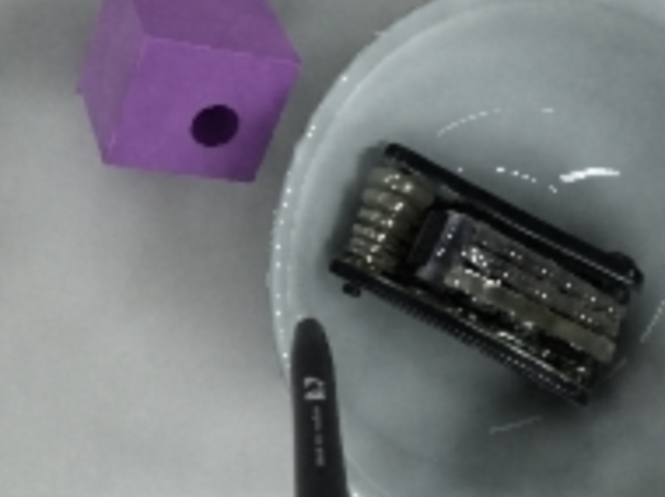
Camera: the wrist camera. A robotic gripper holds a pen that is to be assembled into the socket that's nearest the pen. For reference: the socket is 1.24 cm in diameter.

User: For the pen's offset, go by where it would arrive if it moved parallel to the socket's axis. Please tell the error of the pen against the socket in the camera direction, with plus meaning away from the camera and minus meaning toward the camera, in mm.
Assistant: +4 mm
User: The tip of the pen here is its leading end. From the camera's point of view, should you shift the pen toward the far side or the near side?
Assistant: The near side
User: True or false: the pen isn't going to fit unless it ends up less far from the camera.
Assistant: True
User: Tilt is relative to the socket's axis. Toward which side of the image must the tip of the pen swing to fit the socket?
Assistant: Left
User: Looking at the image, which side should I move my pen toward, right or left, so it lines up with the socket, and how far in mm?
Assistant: Left, 2 mm
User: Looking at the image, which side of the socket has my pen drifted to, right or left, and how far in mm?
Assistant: Right, 2 mm
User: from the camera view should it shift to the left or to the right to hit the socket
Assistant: to the left
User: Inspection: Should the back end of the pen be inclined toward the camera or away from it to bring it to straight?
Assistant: The back end should be inclined 22° away from the camera.
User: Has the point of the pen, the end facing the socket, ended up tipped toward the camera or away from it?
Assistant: Away from it
